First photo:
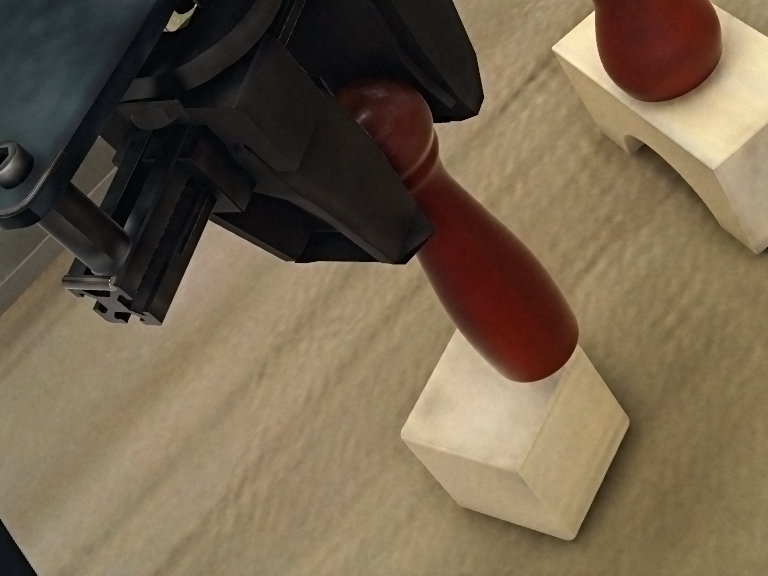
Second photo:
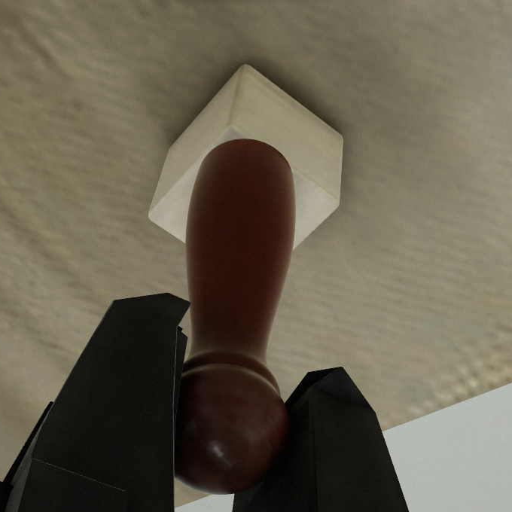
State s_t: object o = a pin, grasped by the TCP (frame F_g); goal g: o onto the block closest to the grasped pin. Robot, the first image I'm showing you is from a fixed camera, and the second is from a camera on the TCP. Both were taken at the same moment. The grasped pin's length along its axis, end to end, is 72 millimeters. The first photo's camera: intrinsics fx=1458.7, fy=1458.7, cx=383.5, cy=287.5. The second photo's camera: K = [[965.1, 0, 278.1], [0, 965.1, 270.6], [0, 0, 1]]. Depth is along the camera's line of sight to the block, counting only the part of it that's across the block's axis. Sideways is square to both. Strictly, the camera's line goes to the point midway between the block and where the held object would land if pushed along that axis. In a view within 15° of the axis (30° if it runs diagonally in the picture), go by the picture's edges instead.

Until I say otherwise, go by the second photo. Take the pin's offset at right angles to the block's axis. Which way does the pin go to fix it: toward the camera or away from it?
Away from the camera, 14.5 mm.
